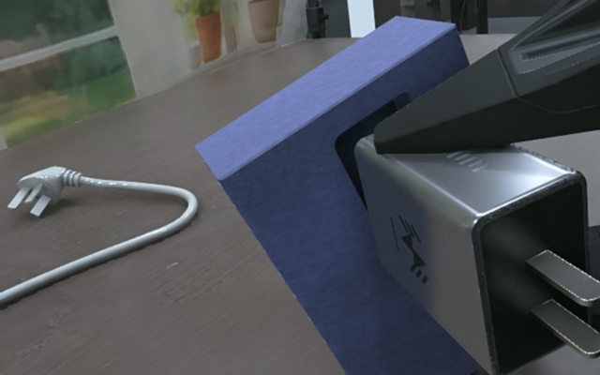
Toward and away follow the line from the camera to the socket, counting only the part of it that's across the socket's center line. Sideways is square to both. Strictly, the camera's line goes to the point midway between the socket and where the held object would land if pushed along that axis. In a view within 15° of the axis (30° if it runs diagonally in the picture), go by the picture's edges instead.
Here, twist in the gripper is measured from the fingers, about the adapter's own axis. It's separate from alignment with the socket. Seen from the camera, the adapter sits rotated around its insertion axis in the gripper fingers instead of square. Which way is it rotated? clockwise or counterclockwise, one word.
clockwise
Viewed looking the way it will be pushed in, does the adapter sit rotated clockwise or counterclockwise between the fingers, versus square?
clockwise
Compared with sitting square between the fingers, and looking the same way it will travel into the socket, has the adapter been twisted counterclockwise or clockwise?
clockwise
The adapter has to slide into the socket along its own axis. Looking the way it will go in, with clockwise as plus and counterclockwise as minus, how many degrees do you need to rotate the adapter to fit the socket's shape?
-12.2°
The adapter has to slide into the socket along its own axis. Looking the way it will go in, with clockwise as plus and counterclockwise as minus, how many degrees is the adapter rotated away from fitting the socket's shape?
+12.2°
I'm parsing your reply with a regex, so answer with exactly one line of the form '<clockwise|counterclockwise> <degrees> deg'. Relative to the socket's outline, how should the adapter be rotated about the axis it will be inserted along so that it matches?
counterclockwise 12.2 deg
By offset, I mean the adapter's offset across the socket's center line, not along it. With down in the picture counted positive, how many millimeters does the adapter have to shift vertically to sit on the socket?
-3.0 mm
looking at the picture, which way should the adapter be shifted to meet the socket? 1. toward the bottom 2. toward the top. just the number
2
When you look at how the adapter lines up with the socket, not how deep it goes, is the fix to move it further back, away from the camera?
Yes
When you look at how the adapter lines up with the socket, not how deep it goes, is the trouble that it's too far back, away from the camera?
No
